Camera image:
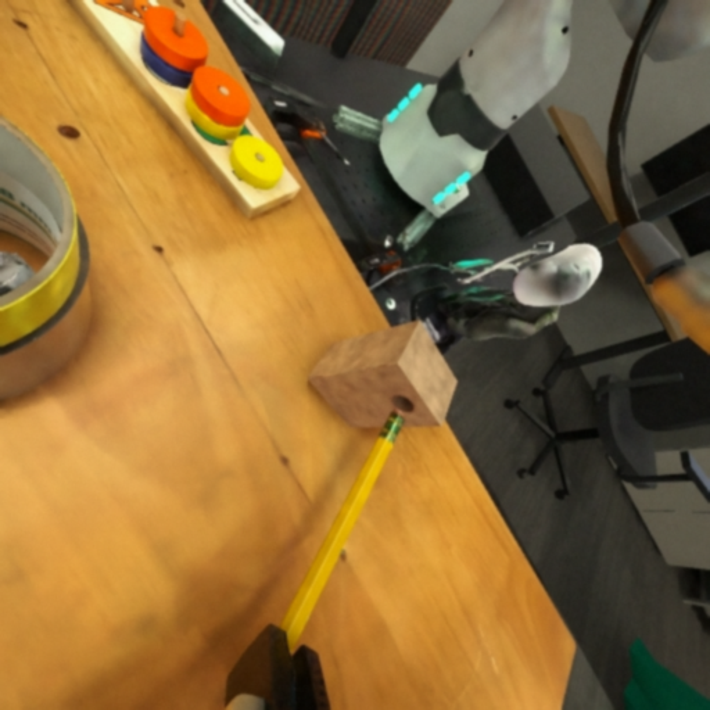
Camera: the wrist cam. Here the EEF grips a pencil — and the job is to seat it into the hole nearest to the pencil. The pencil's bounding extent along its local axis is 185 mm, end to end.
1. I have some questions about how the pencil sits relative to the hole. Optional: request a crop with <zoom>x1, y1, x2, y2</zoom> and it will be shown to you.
<zoom>330, 340, 470, 480</zoom>
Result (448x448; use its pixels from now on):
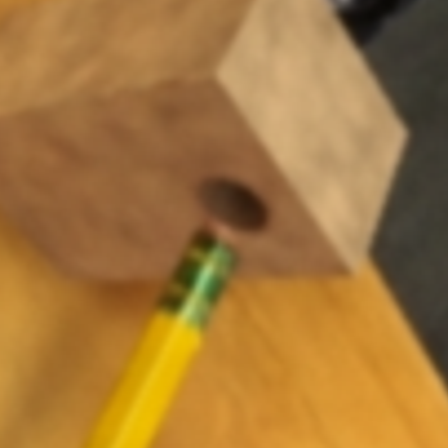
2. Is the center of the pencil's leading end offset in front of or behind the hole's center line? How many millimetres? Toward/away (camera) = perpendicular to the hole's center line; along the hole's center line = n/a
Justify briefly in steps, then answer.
Leading end at x=224, y=228, hole at x=232, y=205
Gap along the axis ≈ 10.9 mm
Pushed straight in, it lands at x=246, y=178
Its miss has a component of 30.7 px toward the viewer
Scale that way ≈ 3.35 px/mm
Offset = 30.7 / 3.35 = 9.2 mm
So: 9.2 mm in front
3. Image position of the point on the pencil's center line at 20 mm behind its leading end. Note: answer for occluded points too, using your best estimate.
x=171, y=332
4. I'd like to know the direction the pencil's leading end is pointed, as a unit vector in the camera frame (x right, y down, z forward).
[0.47, -0.70, 0.54]
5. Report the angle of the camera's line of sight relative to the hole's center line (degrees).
56
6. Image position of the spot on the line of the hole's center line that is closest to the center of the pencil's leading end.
x=209, y=254
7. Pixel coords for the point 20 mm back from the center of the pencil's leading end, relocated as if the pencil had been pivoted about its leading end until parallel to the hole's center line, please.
x=177, y=331
